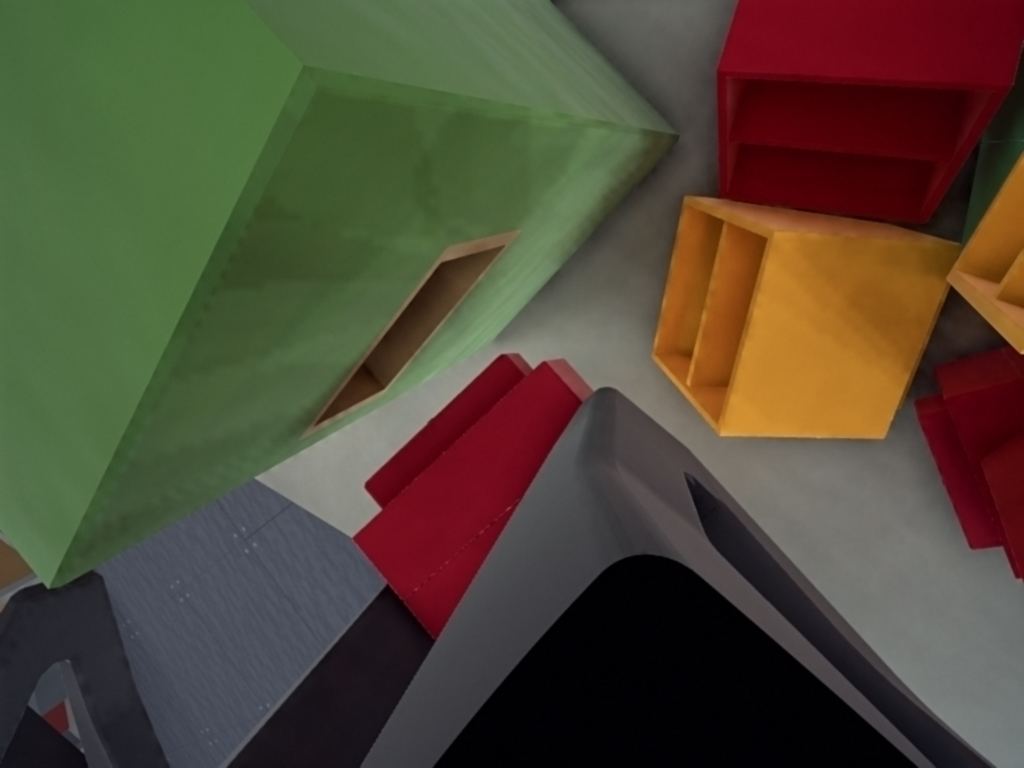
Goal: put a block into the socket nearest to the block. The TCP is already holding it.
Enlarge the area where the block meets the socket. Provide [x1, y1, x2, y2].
[50, 130, 560, 640]
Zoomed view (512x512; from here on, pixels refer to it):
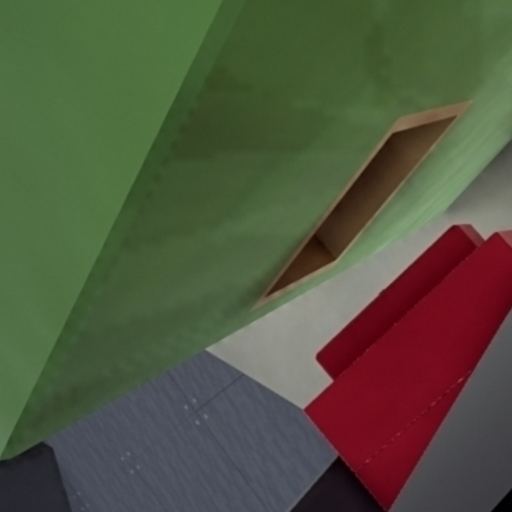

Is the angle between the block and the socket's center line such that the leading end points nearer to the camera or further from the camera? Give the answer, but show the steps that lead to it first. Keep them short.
If it were straight, the block would be seen about 84° from end-on
It's seen about 82° from end-on
Its back end leans 84 - 82 = 2° nearer to the camera, so its leading end points further from the camera
So: further

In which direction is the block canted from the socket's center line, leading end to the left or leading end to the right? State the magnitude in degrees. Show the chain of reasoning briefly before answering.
Leading end at (391, 288)
10 mm back along its center line: (443, 347)
If it were straight, that would be at (444, 347)
The difference has a component of 1.0 px to the left
At about 8.04 px/mm, that's 1.0 / 8.04 = 0.1 mm
Its back end leans asin(0.1 / 10) = 1° that way, so its leading end points to the right
So: right, 1°

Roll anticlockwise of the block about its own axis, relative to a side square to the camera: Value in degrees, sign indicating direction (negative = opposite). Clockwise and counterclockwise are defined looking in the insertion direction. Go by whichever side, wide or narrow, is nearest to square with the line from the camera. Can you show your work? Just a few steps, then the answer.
Across its leading end, its midline runs from (325, 350) to (462, 221)
Square to the camera, that would run from (315, 353) to (465, 224)
So it's rolled about 19° anticlockwise
So: 19

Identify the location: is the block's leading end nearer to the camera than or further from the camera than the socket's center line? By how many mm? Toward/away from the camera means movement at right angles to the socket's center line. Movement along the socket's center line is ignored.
nearer, 3.9 mm

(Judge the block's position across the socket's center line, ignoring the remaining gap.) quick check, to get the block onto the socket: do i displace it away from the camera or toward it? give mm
away from the camera, 3.9 mm

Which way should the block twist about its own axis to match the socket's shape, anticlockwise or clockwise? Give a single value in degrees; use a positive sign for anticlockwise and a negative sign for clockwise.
20

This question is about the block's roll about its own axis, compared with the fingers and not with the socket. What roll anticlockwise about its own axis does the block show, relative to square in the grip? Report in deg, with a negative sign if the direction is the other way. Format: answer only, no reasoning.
-11

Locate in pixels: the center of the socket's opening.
(358, 208)

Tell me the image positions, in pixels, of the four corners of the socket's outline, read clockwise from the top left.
(392, 132), (458, 115), (336, 260), (263, 298)

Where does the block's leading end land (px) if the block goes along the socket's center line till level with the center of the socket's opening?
(332, 221)

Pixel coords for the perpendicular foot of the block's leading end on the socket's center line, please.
(415, 271)

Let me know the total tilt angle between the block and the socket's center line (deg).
2°
